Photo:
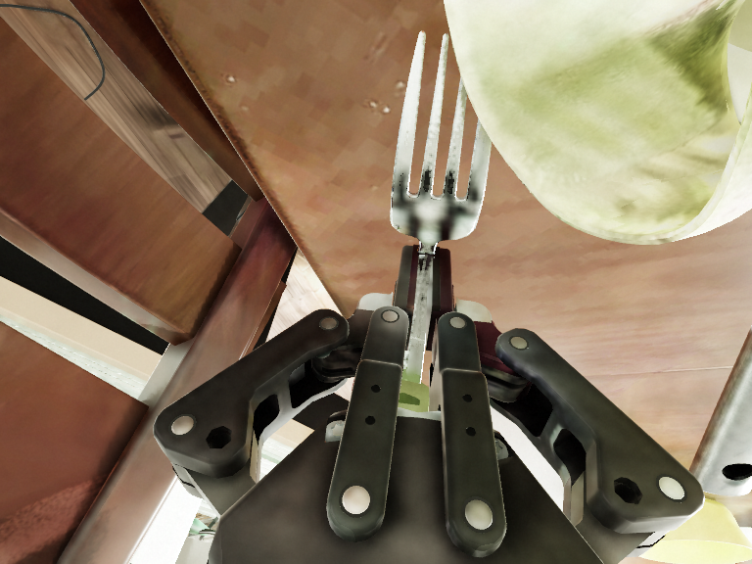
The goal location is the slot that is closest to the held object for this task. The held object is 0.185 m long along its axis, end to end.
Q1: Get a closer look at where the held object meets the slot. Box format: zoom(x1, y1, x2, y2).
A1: zoom(300, 280, 450, 430)
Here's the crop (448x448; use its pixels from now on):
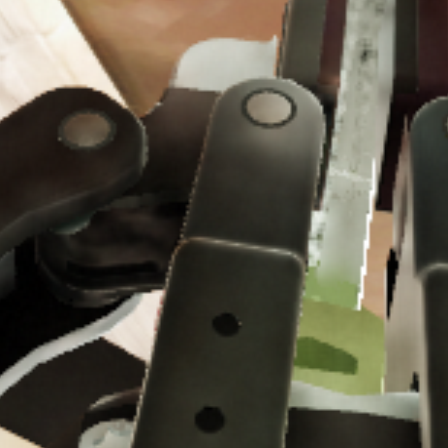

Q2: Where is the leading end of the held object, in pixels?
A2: (313, 299)

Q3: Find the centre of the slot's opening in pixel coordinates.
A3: (306, 352)

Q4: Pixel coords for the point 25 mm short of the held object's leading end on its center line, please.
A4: (322, 240)

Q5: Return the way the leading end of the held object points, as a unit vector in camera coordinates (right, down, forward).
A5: [-0.01, 0.60, 0.80]

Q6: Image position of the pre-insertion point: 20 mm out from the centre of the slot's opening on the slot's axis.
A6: (312, 305)

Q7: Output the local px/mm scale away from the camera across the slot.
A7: 4.5

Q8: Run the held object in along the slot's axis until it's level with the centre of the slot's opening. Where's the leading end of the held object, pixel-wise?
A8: (306, 352)

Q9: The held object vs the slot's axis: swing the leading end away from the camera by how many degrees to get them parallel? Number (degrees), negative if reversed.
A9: -4

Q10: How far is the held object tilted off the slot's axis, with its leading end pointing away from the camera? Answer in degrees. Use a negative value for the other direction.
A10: 4

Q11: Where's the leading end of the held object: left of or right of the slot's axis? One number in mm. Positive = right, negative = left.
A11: 0
